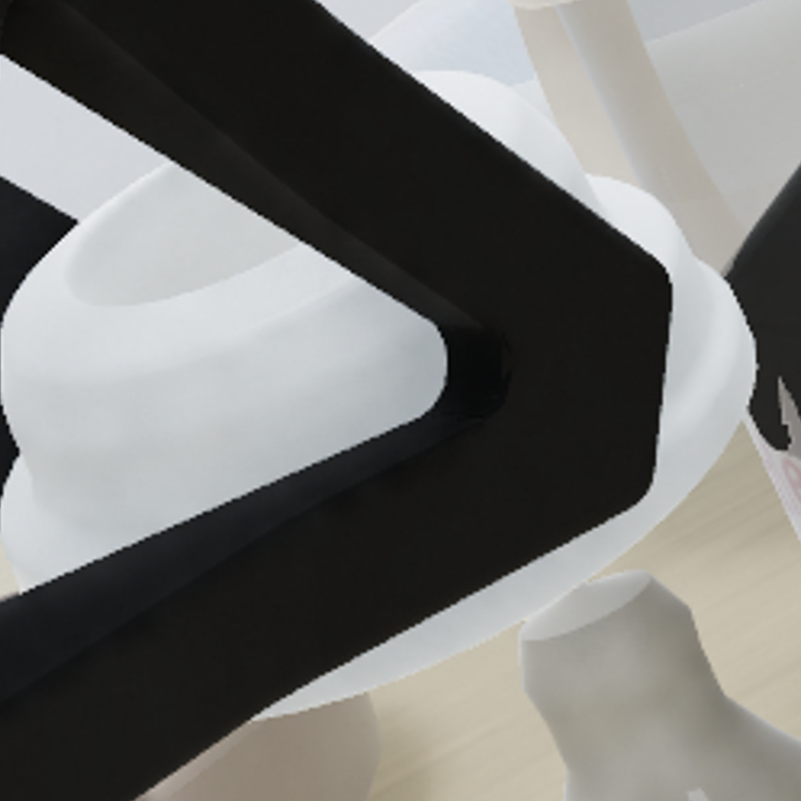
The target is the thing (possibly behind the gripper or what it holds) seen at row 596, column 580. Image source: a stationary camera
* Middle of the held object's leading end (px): [389, 499]
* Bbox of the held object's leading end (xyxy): [41, 286, 760, 734]
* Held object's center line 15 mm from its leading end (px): [297, 310]
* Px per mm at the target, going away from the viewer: 3.9
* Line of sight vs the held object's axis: 65°
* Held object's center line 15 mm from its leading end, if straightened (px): [291, 299]
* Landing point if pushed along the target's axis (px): [461, 647]
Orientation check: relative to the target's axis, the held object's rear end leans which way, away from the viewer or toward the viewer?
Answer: Toward
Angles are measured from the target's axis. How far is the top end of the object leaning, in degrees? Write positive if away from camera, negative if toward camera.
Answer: -12°
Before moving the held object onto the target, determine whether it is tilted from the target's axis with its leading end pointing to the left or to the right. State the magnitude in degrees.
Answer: 0°
